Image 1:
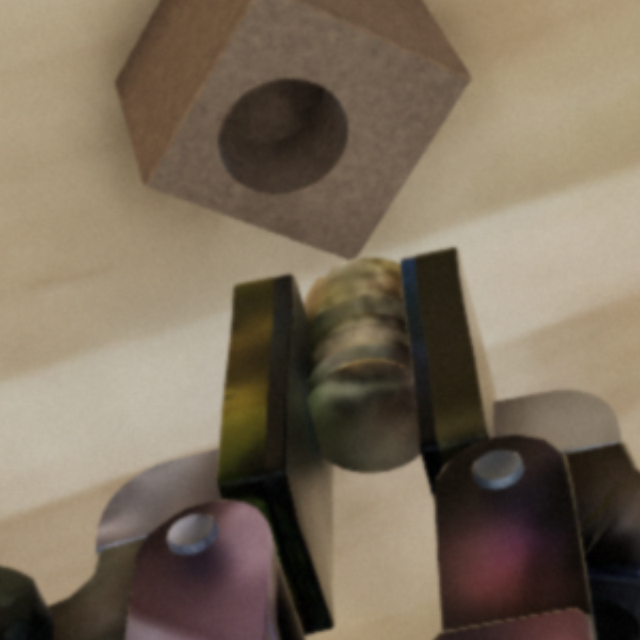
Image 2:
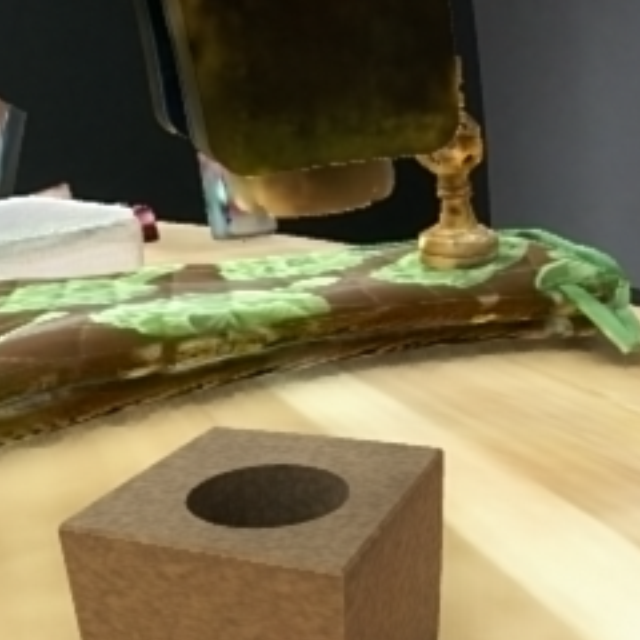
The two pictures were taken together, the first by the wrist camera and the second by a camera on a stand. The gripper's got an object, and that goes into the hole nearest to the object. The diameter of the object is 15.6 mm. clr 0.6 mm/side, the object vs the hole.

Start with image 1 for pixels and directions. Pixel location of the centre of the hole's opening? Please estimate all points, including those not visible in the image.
[283, 137]
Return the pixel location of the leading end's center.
[368, 308]
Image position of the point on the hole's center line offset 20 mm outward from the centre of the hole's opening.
[319, 220]
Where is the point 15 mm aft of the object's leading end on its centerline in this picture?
[372, 381]
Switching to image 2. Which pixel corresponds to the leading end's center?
[315, 201]
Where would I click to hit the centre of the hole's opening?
[267, 493]
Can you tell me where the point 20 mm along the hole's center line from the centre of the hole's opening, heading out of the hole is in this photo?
[249, 297]
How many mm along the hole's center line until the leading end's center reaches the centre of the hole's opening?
28 mm
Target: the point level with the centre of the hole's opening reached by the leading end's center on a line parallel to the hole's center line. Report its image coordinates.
[334, 473]
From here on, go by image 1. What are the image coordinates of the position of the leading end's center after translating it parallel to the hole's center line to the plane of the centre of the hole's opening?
[313, 183]
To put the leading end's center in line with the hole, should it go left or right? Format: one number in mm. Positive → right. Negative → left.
-1
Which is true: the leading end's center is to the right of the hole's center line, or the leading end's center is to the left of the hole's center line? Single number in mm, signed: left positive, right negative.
-1
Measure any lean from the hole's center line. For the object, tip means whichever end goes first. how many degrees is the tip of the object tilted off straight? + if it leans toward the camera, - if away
-8°
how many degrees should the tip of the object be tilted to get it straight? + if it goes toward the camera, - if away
+8°
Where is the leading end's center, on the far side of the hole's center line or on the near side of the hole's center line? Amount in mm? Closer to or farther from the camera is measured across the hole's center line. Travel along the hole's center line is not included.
8 mm to the far side
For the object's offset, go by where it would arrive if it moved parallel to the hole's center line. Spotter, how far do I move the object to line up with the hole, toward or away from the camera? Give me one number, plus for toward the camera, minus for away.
+8 mm
